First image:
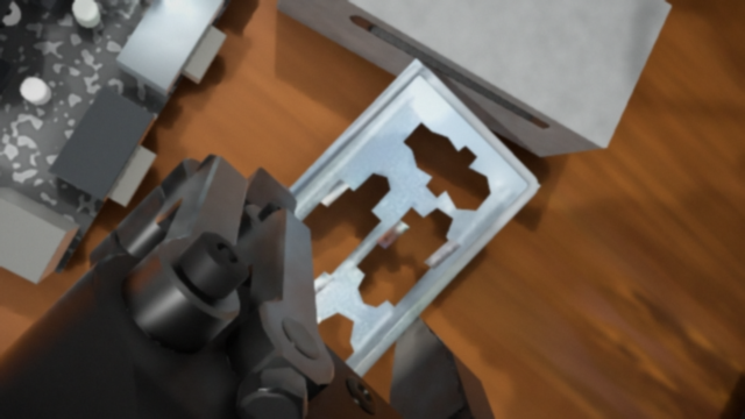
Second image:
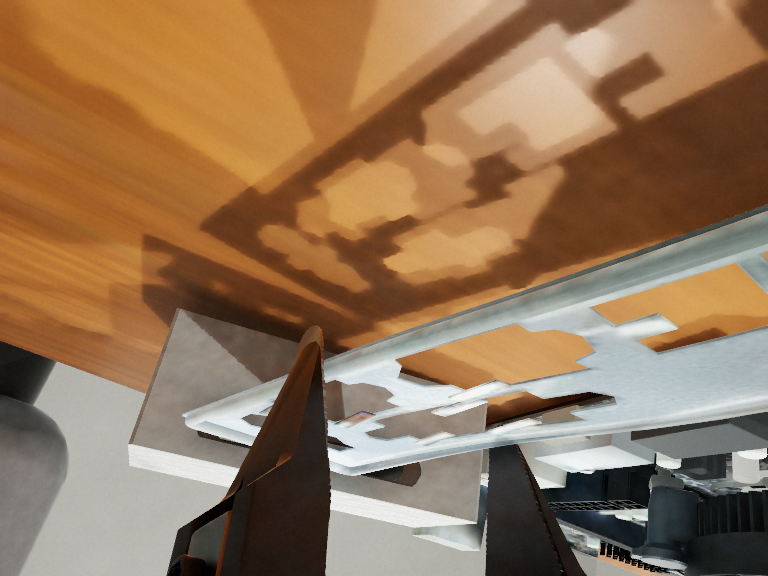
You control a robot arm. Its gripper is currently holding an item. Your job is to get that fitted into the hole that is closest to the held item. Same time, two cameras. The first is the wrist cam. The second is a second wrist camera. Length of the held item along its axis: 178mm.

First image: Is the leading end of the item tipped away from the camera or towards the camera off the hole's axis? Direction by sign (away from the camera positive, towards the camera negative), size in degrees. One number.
1
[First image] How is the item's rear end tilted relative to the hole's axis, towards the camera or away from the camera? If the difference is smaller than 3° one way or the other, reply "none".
none
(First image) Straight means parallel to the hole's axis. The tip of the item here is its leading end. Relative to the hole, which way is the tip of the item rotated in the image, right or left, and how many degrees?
Right, 18 degrees
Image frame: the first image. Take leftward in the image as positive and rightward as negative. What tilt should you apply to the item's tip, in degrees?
18°
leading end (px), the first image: (483, 121)
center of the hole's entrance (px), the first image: (452, 73)
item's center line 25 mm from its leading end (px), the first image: (421, 185)
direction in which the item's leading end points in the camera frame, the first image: [0.69, -0.72, 0.09]
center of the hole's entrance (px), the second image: (315, 452)
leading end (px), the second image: (272, 449)
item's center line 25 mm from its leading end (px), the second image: (327, 435)
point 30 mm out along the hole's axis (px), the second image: (348, 435)
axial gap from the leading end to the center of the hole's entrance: 8.5 mm
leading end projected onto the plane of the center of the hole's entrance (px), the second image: (266, 453)
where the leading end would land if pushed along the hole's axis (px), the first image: (496, 94)
